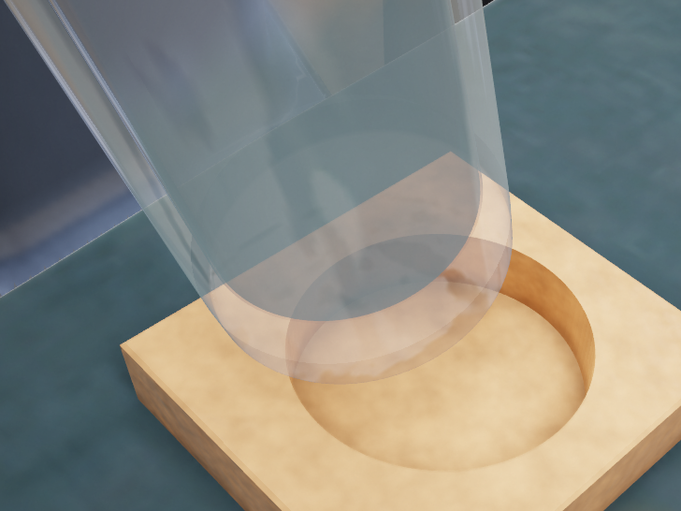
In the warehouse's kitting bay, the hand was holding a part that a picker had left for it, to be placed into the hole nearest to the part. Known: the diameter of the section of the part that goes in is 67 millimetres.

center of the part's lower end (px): [359, 249]
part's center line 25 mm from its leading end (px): [331, 174]
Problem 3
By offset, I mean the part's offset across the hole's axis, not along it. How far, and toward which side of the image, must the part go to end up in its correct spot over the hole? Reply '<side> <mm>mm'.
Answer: right 17.8mm
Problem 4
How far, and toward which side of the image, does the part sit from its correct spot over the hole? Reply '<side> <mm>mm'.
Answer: left 17.8mm
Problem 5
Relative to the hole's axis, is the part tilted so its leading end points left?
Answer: no
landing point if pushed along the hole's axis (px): [362, 308]
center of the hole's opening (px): [441, 340]
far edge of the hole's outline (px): [437, 233]
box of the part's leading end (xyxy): [210, 131, 513, 385]
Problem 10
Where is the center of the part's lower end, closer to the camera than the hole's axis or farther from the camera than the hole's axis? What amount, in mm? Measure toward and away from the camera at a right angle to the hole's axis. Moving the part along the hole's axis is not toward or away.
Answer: 9.9 mm farther
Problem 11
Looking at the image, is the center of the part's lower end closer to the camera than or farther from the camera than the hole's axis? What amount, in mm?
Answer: 9.9 mm farther
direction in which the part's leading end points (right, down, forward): [0.12, 0.49, 0.87]
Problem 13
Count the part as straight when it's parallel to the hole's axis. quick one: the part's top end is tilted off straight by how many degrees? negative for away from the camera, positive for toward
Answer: +10°
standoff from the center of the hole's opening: 18.8 mm
